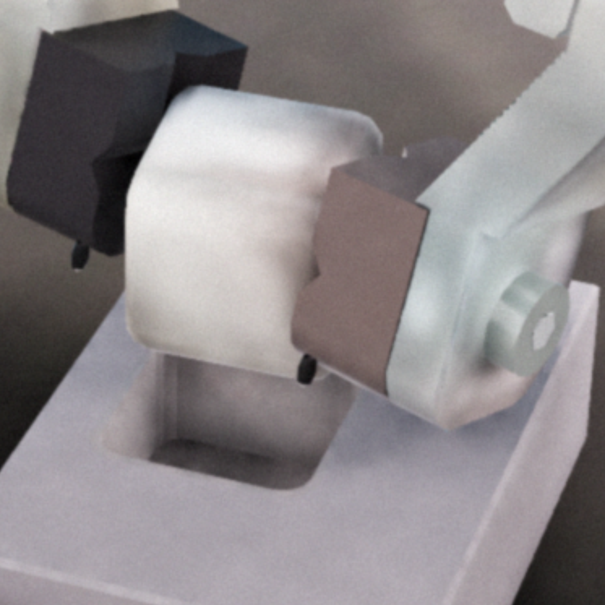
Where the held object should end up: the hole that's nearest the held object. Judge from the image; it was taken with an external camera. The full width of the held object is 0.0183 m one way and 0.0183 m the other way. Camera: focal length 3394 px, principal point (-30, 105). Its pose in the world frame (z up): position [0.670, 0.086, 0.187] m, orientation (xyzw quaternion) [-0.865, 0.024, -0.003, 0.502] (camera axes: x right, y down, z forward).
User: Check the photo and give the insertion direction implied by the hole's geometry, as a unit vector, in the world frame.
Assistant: [0.00, 0.00, -1.00]

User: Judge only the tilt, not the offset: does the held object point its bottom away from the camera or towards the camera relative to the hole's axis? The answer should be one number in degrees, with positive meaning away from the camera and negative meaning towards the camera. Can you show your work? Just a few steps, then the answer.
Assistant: Bottom at (251, 317)
10 mm back along its center line: (254, 223)
If it were straight, that would be at (254, 217)
The difference has a component of 5.9 px towards the camera
At about 6.3 px/mm, that's 5.9 / 6.3 = 0.9 mm
Its upper end leans asin(0.9 / 10) = 5° that way, so its bottom points away from the camera
So: 5

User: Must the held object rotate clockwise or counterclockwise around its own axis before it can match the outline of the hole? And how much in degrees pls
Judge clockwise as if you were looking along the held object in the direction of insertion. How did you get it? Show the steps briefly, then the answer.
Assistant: Across its bottom, its midline runs from (151, 298) to (353, 336)
Matched to the hole, that would run from (153, 294) to (351, 340)
So it's rolled about 4° counterclockwise
So: 4 degrees clockwise

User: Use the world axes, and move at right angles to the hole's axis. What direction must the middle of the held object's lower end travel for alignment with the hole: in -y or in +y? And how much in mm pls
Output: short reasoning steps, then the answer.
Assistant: Move right ≈ -1.6 mm, along [0.99, -0.13, 0.00]
Move away from the camera ≈ 1.4 mm, along [0.13, 0.99, 0.00]
y: -1.6 × -0.13 + 1.4 × 0.99 = 1.6 mm
So: 1.6 mm +y

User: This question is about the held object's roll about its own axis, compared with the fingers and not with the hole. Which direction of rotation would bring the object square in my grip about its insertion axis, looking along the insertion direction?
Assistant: Clockwise

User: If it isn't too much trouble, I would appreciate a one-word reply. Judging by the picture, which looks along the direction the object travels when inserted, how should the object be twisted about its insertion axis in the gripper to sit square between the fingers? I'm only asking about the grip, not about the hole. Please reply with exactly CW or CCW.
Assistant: CW

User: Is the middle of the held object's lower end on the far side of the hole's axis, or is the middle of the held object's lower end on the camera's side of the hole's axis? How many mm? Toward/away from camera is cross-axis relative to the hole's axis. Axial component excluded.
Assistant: 1.4 mm to the camera's side

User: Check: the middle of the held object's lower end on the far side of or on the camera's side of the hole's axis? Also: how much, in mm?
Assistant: 1.4 mm to the camera's side

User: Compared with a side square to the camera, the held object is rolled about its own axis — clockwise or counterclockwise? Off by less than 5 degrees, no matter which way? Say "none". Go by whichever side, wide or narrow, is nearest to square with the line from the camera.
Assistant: Clockwise

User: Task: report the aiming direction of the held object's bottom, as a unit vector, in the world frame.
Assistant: [0.01, 0.09, -1.00]

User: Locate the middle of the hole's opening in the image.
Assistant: (231, 412)

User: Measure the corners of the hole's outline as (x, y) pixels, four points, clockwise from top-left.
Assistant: (165, 334), (367, 376), (301, 496), (90, 448)

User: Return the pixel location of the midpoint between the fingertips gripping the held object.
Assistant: (238, 296)

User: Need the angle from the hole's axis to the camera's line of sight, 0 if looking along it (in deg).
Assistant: 55

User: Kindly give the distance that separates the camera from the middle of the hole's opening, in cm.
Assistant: 29.7 cm

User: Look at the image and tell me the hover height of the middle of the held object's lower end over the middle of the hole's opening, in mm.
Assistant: 10.8

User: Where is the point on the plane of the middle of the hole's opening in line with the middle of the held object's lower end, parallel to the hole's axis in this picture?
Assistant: (248, 422)
